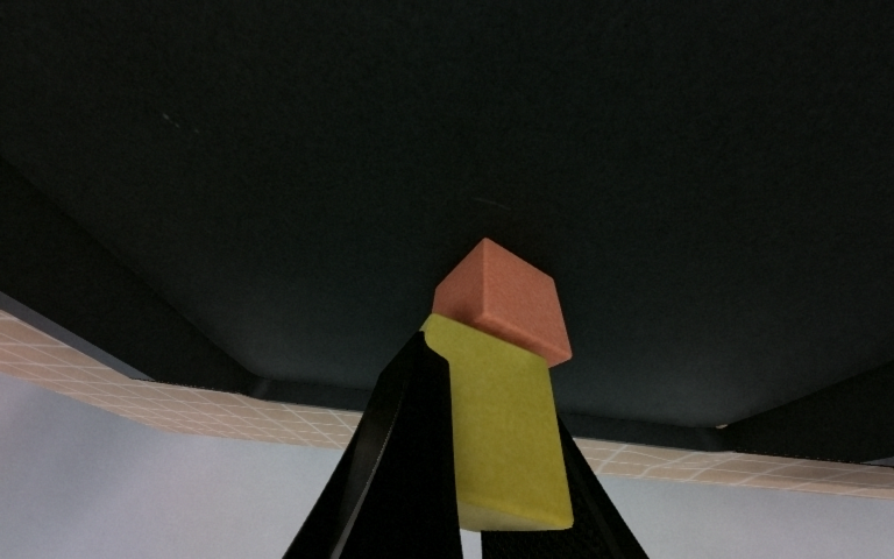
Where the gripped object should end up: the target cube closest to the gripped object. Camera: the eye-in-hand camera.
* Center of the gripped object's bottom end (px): (462, 362)
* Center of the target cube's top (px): (493, 360)
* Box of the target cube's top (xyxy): [421, 313, 574, 391]
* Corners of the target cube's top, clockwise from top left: (421, 360), (485, 313), (574, 359), (499, 391)
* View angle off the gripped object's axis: 59.3°
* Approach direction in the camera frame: [0.11, -0.71, 0.70]
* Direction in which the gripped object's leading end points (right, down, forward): [0.13, -0.66, 0.74]
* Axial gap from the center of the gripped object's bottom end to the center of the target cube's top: 5 mm
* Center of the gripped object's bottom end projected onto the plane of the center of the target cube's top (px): (463, 347)
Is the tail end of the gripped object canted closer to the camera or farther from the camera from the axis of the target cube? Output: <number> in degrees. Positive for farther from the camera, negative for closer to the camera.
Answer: -3.2
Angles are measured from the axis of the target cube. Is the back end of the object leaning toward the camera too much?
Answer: Yes
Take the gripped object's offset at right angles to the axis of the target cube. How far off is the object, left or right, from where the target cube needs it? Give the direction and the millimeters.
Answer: 10 mm left
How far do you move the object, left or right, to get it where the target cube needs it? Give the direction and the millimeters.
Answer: 10 mm right
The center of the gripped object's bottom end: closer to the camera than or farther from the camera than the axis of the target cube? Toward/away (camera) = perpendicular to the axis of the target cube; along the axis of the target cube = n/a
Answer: Closer
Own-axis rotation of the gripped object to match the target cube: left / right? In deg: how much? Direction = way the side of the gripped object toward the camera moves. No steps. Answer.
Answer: Right, 7.6°
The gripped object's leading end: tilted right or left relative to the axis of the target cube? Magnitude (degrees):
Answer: Right, 1.0°
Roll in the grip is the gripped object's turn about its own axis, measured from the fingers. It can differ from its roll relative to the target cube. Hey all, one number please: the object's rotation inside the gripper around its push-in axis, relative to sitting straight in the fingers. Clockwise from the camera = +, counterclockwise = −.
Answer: -8.8°
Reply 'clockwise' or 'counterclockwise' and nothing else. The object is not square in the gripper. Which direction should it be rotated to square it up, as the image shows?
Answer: clockwise
